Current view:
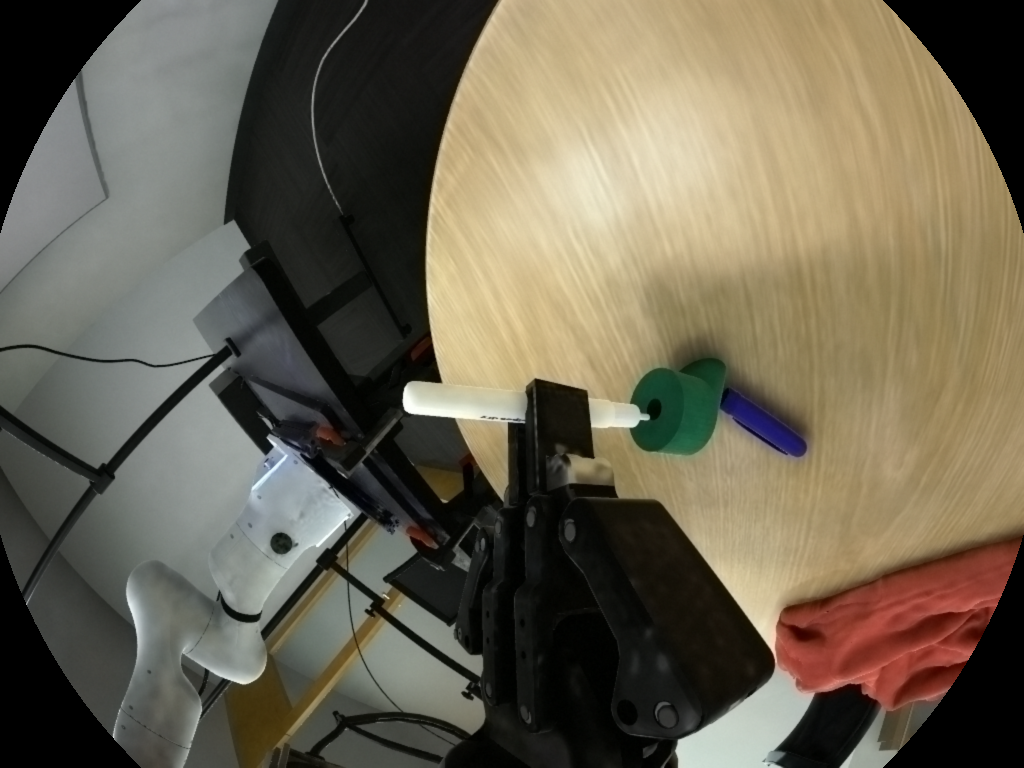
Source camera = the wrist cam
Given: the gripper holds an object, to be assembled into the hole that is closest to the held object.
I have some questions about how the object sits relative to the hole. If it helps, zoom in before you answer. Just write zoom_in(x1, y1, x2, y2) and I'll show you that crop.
zoom_in(570, 350, 690, 470)
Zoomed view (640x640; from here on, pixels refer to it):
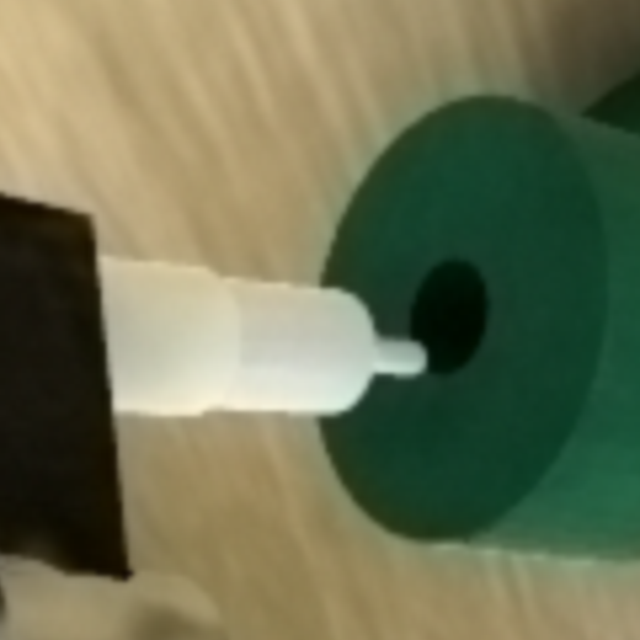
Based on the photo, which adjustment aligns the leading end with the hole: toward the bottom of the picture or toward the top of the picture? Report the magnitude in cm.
0.39 cm up
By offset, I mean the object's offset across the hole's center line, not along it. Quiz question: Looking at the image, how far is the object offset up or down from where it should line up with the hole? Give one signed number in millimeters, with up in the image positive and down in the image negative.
-3.9 mm
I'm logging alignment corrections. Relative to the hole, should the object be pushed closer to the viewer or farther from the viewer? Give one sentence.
It should be pushed farther from the viewer.
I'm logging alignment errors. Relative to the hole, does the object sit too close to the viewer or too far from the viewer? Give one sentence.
It sits too close to the viewer.
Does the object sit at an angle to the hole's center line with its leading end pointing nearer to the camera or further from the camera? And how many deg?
7° further
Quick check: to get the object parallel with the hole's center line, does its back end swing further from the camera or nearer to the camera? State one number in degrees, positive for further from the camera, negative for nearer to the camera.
+7
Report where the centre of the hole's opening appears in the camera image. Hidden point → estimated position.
(448, 316)
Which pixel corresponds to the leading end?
(421, 358)
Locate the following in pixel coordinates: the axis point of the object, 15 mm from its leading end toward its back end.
(291, 349)
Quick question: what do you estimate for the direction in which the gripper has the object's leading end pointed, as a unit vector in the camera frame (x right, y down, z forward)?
[0.90, 0.10, 0.43]
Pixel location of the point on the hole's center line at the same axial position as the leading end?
(386, 303)
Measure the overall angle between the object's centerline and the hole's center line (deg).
8
